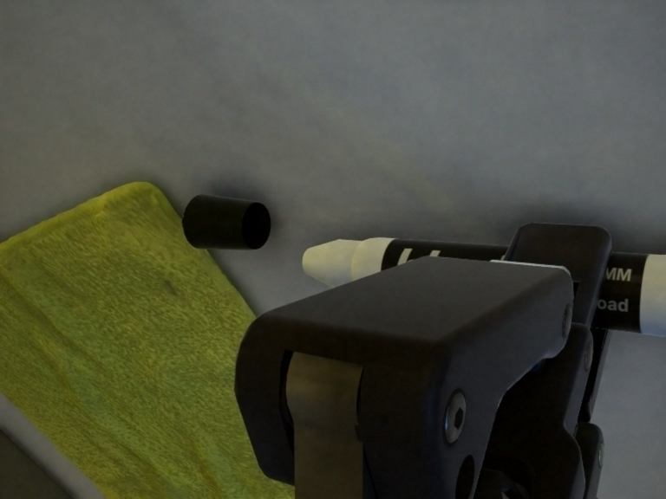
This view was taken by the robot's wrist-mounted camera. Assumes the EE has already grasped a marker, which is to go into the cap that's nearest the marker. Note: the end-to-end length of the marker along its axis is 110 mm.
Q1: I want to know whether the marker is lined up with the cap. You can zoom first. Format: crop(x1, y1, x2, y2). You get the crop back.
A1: crop(220, 120, 420, 320)
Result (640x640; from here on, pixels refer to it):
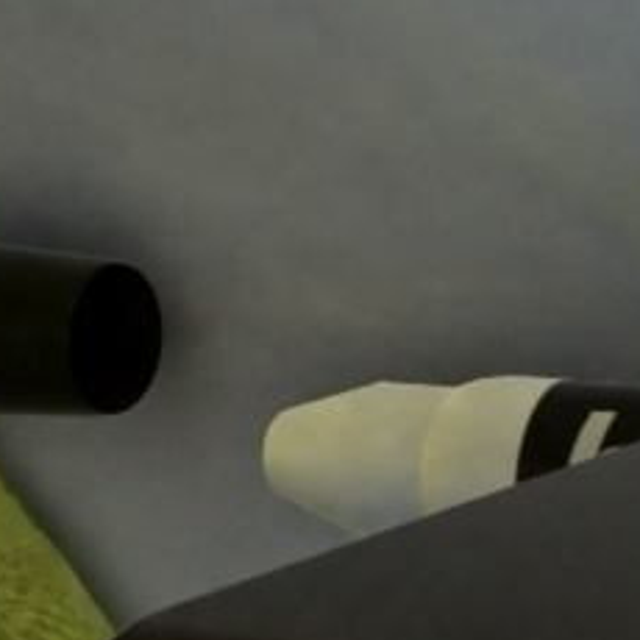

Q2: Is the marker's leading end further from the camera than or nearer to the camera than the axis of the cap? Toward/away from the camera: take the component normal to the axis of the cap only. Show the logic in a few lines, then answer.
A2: Leading end at (287, 452), cap at (114, 338)
Gap along the axis ≈ 20.5 mm
Pushed straight in, it lands at (113, 433)
Its miss has a component of 8.1 px further from the camera
Scale that way ≈ 6.35 px/mm
Offset = 8.1 / 6.35 = 1.3 mm
Final answer: further
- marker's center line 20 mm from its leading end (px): (475, 470)
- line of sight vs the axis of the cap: 52 degrees
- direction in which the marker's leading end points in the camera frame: [-0.85, -0.07, 0.53]
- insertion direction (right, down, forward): [-0.85, -0.08, 0.52]
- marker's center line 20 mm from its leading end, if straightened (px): (475, 472)
